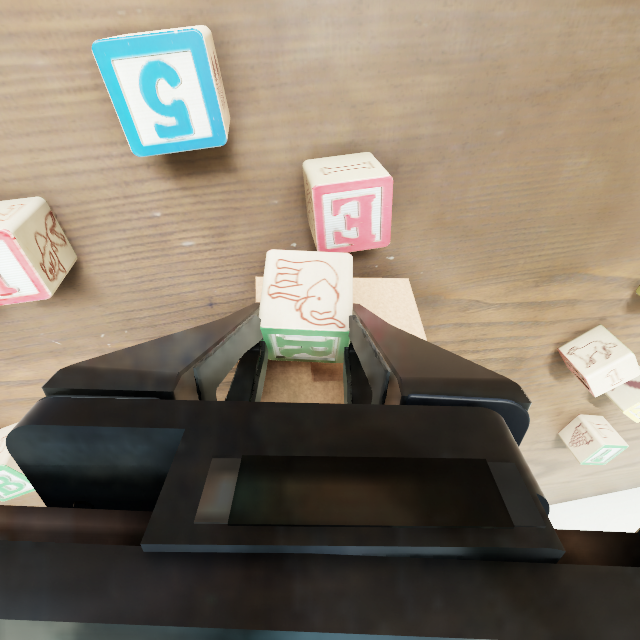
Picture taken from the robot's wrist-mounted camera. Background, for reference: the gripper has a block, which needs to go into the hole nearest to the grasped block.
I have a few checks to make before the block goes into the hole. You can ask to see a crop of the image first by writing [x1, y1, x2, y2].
[140, 160, 450, 470]
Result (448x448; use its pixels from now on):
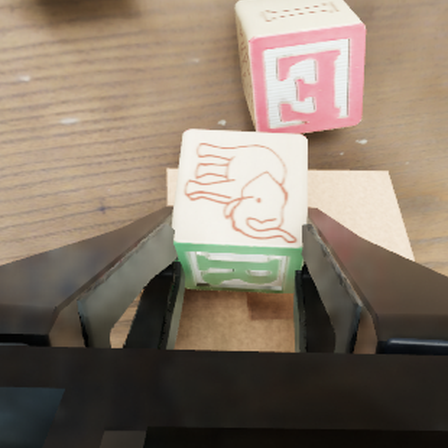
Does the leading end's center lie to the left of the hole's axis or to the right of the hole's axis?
Left
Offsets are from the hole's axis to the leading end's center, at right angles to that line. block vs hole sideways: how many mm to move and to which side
17 mm, right
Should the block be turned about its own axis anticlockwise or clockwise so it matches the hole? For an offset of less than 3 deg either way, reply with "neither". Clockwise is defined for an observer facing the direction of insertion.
Anticlockwise
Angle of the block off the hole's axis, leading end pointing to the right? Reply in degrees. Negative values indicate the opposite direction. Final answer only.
5
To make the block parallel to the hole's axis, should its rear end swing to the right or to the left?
Right
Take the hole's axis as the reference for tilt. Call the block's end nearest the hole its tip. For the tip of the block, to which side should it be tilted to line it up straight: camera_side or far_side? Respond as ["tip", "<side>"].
["tip", "camera_side"]
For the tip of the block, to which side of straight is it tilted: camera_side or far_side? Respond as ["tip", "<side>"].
["tip", "far_side"]
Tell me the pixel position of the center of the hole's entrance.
(296, 269)
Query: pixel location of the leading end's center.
(243, 240)
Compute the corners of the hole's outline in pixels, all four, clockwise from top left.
(238, 225), (337, 224), (357, 315), (249, 320)
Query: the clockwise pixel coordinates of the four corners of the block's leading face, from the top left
(194, 190), (297, 195), (295, 295), (183, 289)
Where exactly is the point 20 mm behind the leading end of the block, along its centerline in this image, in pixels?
(242, 206)
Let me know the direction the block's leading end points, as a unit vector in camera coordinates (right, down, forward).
[-0.02, 0.43, 0.90]
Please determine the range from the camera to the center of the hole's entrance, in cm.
15.8 cm
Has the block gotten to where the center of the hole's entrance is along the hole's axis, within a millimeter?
No
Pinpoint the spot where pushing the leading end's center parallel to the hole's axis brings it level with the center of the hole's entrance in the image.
(238, 258)
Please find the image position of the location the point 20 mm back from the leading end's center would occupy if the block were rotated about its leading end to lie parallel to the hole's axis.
(253, 197)
